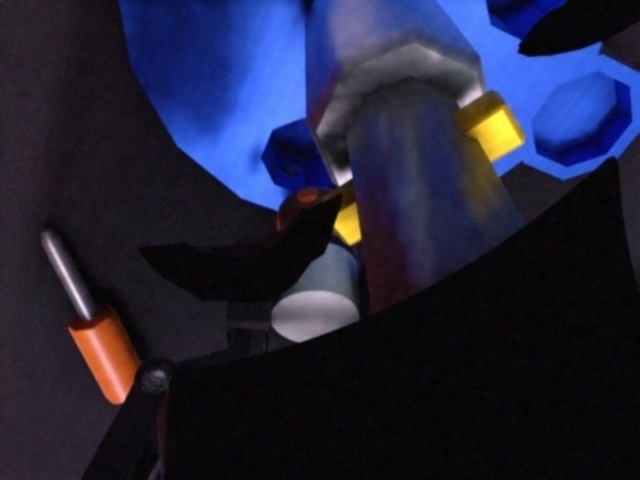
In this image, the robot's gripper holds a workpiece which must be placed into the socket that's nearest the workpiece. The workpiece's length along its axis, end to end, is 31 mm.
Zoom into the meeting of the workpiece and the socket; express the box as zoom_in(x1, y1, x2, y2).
zoom_in(160, 100, 460, 400)
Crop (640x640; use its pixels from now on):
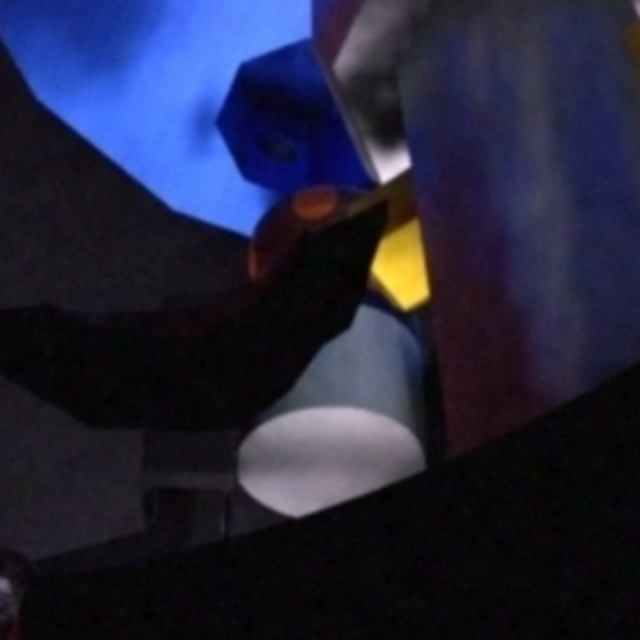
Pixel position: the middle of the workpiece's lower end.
x=332, y=239
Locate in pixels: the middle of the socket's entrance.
x=308, y=123
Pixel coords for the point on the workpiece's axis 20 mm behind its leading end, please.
x=331, y=378
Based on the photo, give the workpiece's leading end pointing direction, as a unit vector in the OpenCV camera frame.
[0.00, -0.72, 0.69]
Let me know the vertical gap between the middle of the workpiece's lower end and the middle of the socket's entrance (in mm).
5.5
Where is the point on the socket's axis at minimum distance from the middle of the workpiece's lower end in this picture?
x=308, y=148
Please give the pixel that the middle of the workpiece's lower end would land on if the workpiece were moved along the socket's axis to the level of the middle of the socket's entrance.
x=331, y=213
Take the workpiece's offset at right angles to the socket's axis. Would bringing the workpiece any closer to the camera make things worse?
No
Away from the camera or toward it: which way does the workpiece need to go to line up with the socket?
toward
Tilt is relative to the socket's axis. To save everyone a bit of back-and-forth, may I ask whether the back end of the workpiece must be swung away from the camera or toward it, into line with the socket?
Toward
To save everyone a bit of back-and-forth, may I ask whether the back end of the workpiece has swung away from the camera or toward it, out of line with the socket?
Away
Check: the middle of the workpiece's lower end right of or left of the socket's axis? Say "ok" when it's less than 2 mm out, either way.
right
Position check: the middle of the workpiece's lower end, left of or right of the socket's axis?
right
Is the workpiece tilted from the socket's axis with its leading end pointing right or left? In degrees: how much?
1.5° right
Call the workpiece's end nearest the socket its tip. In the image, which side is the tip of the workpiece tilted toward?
Right
